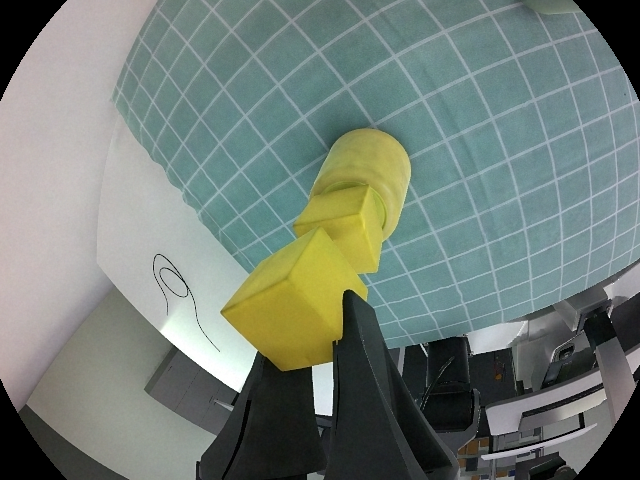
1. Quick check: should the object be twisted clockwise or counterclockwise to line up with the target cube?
clockwise
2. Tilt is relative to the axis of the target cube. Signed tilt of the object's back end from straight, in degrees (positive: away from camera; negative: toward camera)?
-9.5°
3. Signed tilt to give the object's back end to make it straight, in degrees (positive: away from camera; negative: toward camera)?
+9.5°
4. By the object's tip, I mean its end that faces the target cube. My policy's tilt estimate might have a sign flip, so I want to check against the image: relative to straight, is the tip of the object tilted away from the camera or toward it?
The tip is tilted away from the camera.
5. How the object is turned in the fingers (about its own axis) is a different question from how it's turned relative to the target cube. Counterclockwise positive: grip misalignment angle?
+2.3°
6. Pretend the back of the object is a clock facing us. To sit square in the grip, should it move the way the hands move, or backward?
It should move the way the hands move, 2.3°.
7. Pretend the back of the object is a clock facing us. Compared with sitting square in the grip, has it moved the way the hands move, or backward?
It has moved backward, 2.3°.
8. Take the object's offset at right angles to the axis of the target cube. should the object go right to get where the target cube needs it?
yes
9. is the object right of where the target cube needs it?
no
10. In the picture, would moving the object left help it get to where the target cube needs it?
No
